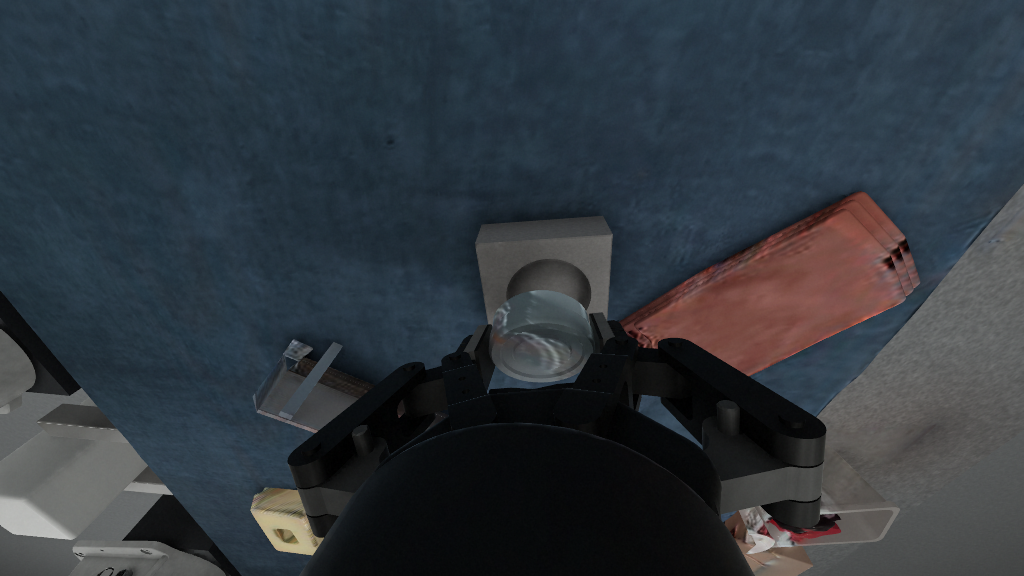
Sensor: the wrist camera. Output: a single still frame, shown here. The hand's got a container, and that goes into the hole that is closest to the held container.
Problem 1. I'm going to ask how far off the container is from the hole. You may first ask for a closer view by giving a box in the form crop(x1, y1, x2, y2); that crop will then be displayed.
crop(400, 190, 630, 420)
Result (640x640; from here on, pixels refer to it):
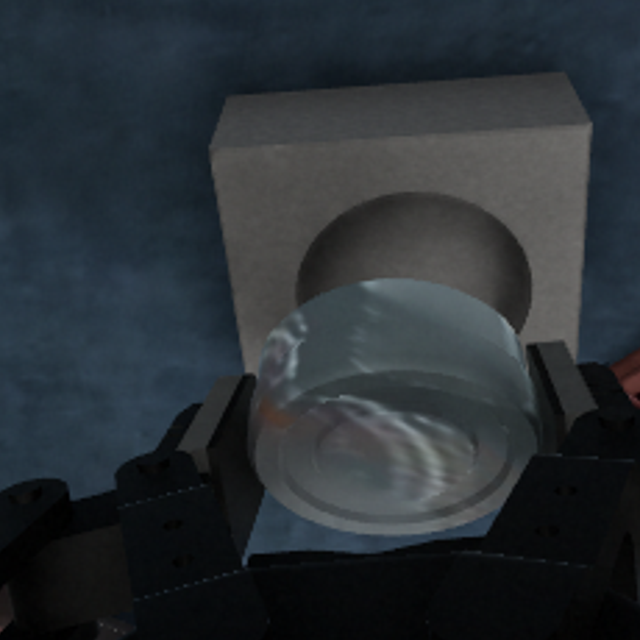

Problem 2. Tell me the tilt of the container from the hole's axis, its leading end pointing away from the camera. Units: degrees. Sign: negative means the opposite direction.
-12

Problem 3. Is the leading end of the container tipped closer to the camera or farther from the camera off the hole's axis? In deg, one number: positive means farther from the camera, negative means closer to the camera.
-12

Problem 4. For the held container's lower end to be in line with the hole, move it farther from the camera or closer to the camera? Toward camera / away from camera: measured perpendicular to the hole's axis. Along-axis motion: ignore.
Farther

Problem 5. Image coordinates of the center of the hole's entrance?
(413, 297)

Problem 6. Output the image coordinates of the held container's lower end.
(389, 366)

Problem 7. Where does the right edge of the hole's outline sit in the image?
(532, 290)

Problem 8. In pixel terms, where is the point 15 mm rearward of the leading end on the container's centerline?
(393, 429)

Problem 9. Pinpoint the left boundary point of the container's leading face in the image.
(262, 373)

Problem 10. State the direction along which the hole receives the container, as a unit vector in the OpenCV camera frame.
[0.05, -0.52, 0.85]

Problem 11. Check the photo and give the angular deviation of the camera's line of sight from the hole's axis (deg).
33

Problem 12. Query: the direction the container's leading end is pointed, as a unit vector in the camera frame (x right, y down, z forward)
[0.02, -0.69, 0.72]

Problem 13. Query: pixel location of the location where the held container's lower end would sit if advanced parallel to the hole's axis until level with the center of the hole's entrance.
(386, 275)
